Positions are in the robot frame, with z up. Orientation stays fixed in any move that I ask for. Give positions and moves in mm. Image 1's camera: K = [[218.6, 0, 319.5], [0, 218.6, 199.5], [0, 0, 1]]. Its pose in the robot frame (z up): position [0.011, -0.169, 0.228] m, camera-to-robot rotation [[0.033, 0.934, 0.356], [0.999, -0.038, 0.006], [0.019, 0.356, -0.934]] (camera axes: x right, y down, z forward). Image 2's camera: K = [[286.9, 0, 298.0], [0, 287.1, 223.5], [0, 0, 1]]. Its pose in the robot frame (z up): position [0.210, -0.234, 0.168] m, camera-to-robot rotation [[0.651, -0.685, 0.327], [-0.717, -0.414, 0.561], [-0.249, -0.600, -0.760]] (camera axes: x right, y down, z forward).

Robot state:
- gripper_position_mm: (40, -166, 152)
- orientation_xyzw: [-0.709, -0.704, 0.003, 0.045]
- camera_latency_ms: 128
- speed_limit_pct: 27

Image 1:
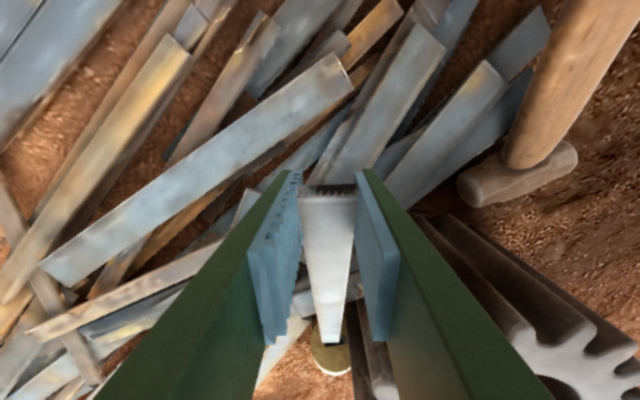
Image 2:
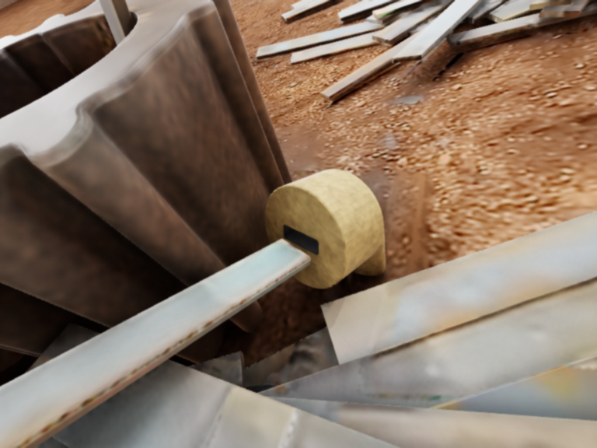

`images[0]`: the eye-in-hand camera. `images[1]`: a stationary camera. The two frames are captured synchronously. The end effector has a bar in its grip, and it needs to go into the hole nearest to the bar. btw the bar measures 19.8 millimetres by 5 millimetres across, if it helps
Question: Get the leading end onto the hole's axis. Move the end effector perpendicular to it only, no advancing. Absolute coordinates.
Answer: (40, -161, 152)
